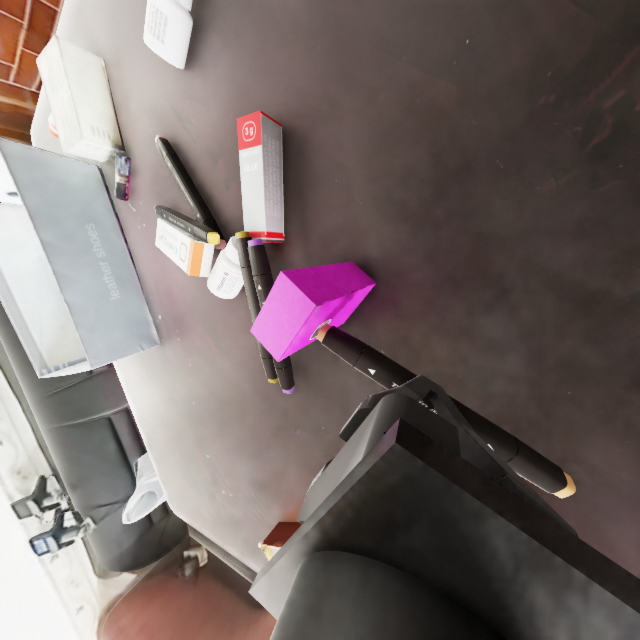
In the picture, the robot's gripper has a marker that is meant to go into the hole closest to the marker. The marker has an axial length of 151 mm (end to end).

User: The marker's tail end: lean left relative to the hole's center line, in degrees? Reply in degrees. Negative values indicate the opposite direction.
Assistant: -12

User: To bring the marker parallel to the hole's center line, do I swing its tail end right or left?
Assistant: left

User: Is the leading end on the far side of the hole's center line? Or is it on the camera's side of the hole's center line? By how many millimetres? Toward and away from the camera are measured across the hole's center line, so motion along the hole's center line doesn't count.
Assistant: Hard to tell from this view: probably between 17.0 mm to the camera's side and 2.0 mm to the camera's side. I'd look again from closer, or from another side.

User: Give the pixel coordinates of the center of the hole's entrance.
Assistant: x=320, y=329

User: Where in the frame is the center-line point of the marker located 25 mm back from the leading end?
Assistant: x=353, y=351

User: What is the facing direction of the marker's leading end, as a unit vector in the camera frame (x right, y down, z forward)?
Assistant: [-0.82, -0.52, 0.23]

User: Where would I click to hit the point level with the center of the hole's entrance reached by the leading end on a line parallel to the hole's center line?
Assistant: x=318, y=328

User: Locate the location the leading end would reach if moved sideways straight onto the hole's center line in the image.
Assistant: x=322, y=331

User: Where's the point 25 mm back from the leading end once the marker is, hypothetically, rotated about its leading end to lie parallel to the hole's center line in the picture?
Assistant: x=348, y=357

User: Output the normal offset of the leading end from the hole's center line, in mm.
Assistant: 6.3
